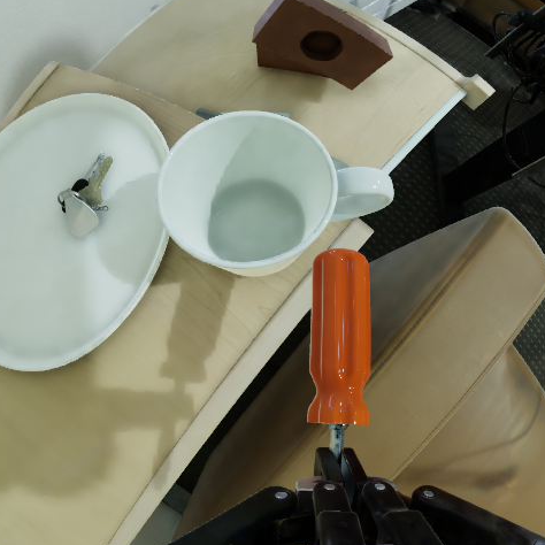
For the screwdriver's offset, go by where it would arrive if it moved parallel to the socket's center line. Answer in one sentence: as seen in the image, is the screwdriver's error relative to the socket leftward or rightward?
Its error is rightward.

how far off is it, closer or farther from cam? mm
farther, 9.1 mm
